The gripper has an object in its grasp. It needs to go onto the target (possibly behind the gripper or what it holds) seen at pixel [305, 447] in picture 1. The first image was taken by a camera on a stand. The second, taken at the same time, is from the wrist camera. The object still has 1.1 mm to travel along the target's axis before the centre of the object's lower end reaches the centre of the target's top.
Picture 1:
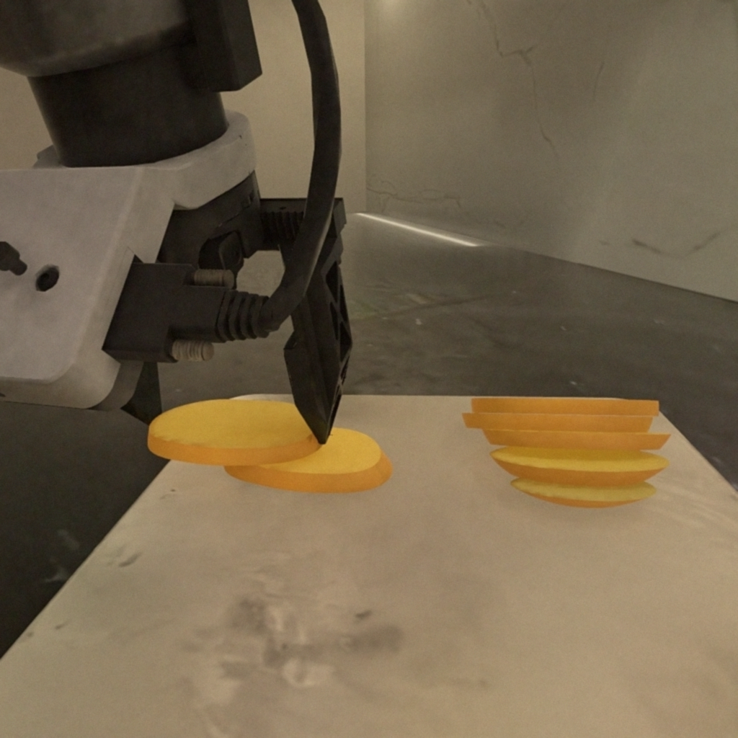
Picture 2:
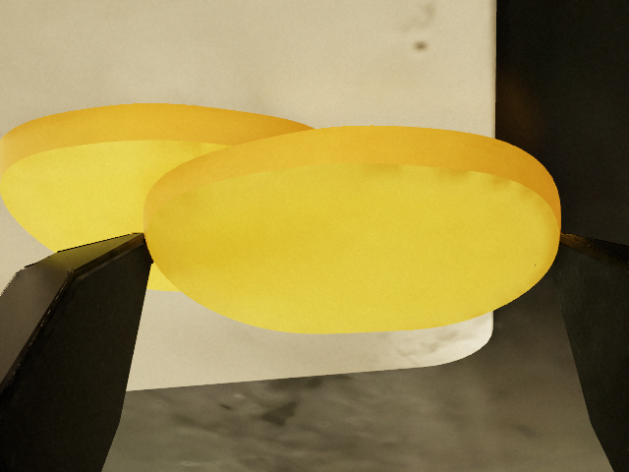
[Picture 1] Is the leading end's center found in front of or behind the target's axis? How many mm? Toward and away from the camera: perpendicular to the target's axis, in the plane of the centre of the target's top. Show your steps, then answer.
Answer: Picture 1: leading end at (238, 436), target at (305, 447)
Picture 2: leading end at (350, 236), target at (188, 227)
Let g be the gap along the axis, d the offset away from picture 1's camera, and s the offset to the right in picture 1
s ≈ -25.8 mm
In picture 1 it looks 5.8 mm out along the axis: 0.92 g + 0.39 d + 0.02 s = 5.8
In picture 2 it looks 28.2 mm across the axis (right is positive): 0.67 d - 0.74 s = 28.2
Solving: g = 1.1 mm, d = 13.6 mm
Answer: 13.6 mm behind
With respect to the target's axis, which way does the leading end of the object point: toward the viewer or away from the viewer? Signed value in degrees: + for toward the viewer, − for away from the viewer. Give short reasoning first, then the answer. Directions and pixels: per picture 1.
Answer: Leading end at (238, 436)
10 mm back along its center line: (235, 412)
If it were straight, that would be at (236, 412)
The difference has a component of 0.2 px toward the viewer
At about 0.88 px/mm, that's 0.2 / 0.88 = 0.2 mm
Its back end leans asin(0.2 / 10) = 1° that way, so its leading end points away from the viewer
Answer: -1
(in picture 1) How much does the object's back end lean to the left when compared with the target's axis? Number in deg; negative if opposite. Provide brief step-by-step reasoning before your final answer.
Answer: Leading end at (238, 436)
10 mm back along its center line: (235, 412)
If it were straight, that would be at (236, 412)
The difference has a component of 0.6 px to the left
At about 2.6 px/mm, that's 0.6 / 2.6 = 0.2 mm
Its back end leans asin(0.2 / 10) = 1° that way, so its leading end points to the right
Answer: 1
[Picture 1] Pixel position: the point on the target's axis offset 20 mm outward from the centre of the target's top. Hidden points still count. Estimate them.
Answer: (303, 397)
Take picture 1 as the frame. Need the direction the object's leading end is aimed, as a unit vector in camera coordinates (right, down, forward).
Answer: [0.03, 0.95, 0.31]
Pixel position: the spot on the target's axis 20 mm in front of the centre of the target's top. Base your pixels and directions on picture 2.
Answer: (170, 327)
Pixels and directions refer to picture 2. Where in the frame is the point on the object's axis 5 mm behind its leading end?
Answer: (351, 259)
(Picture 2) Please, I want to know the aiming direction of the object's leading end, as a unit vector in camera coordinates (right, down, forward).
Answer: [0.00, -0.78, 0.62]
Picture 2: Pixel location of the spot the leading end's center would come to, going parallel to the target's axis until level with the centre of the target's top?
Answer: (350, 231)
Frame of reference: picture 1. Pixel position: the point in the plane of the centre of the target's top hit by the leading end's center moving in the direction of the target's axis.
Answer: (238, 438)
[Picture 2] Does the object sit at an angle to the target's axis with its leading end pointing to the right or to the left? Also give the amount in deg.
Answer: 1° left
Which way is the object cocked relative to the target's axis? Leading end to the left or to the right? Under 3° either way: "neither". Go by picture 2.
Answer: neither
